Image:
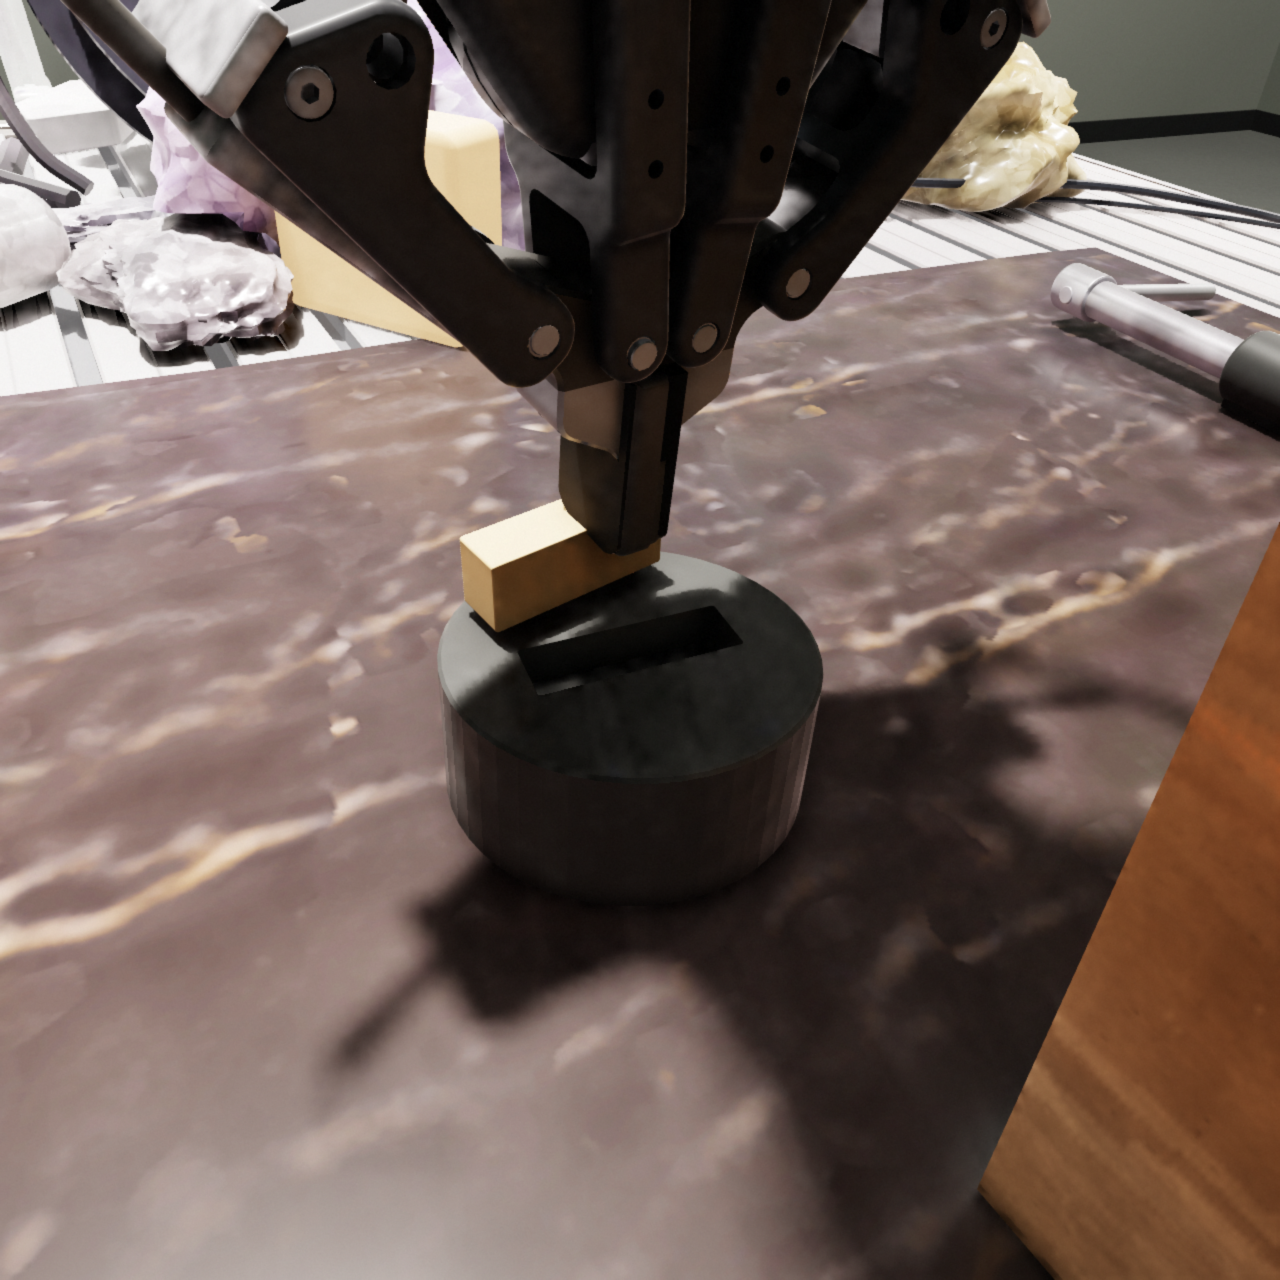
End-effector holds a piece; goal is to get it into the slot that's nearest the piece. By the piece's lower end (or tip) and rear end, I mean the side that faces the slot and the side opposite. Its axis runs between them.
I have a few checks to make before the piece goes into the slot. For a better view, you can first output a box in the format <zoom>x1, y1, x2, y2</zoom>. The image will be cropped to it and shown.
<zoom>230, 390, 830, 990</zoom>
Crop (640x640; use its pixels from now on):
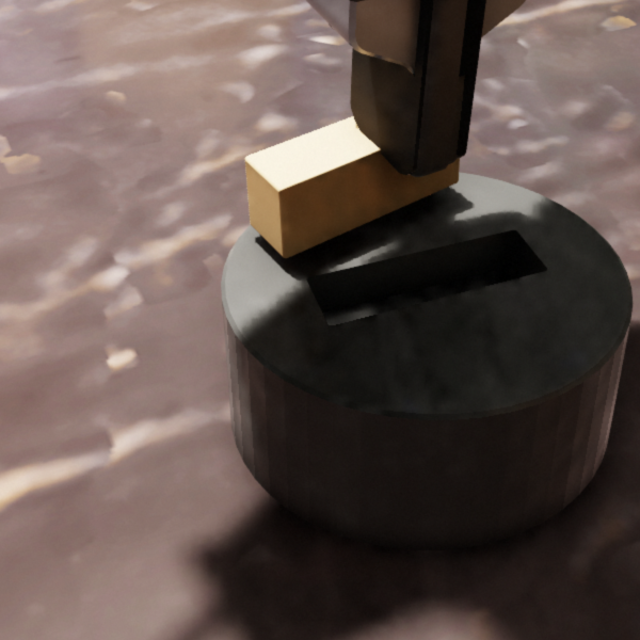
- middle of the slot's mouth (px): (428, 274)
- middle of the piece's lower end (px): (357, 203)
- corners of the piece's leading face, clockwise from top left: (246, 226), (421, 154), (462, 182), (285, 259)
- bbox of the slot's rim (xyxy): [300, 229, 552, 326]
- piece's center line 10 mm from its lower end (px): (356, 158)
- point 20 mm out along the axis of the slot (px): (433, 180)
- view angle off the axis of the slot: 53°
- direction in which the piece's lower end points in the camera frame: [-0.03, 0.80, 0.60]
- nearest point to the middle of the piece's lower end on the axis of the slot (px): (429, 260)
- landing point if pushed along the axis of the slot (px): (357, 217)

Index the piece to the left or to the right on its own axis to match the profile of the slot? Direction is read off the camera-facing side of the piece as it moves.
left

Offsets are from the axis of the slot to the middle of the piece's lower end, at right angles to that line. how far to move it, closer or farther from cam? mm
closer, 17.6 mm

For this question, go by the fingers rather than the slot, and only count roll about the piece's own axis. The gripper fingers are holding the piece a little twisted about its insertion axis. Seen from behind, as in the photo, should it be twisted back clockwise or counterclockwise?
Clockwise

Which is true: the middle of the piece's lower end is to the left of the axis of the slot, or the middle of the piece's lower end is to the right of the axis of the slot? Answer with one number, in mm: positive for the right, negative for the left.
-13.4

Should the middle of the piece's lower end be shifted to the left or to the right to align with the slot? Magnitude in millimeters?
right, 13.4 mm

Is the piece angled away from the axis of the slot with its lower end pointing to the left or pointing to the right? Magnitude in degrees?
right, 1°

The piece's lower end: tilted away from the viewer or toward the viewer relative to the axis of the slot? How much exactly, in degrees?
away, 1°
